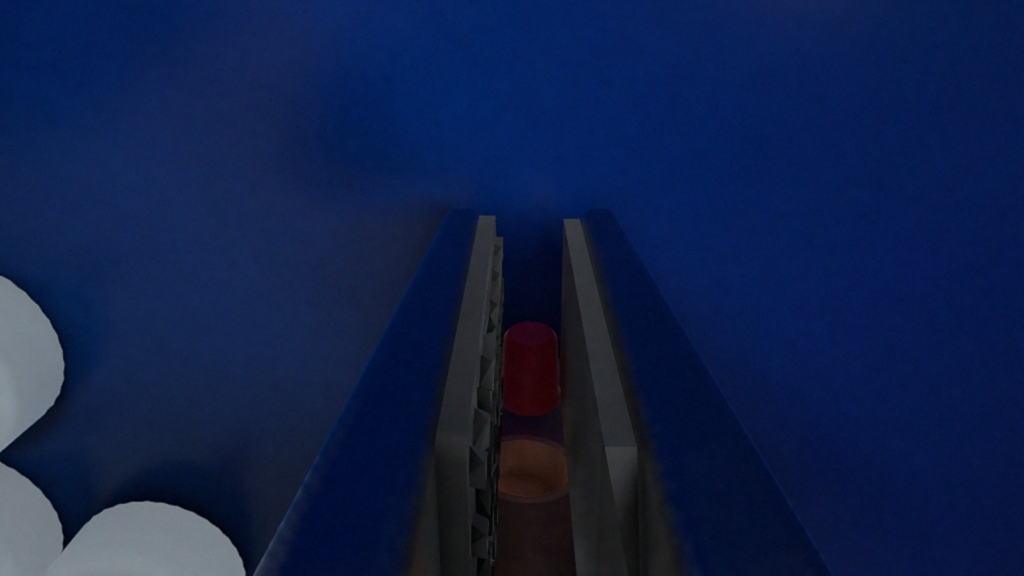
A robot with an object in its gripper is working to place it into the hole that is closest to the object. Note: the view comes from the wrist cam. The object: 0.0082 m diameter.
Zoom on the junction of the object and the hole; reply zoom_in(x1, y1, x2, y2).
zoom_in(420, 300, 690, 570)
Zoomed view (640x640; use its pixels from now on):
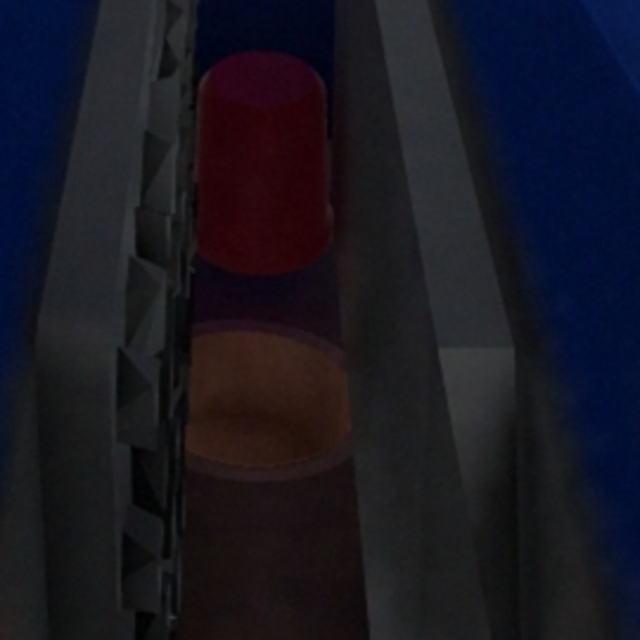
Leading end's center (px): (260, 230)
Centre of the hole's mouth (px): (249, 394)
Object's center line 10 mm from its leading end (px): (262, 78)
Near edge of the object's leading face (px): (257, 275)
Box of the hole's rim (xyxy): [140, 331, 356, 466]
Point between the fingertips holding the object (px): (261, 7)
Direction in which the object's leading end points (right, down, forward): [0.00, 0.89, 0.45]
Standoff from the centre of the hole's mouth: 5 mm
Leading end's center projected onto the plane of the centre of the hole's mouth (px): (254, 311)
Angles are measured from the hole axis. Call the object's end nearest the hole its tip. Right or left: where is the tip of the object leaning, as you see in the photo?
right
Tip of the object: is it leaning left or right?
Right.
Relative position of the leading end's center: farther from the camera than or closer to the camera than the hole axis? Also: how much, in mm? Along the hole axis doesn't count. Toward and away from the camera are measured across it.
8 mm farther
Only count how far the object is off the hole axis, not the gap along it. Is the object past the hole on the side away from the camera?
Yes
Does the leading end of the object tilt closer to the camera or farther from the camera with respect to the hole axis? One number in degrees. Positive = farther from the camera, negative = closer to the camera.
4.7
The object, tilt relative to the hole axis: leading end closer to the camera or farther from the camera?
Farther
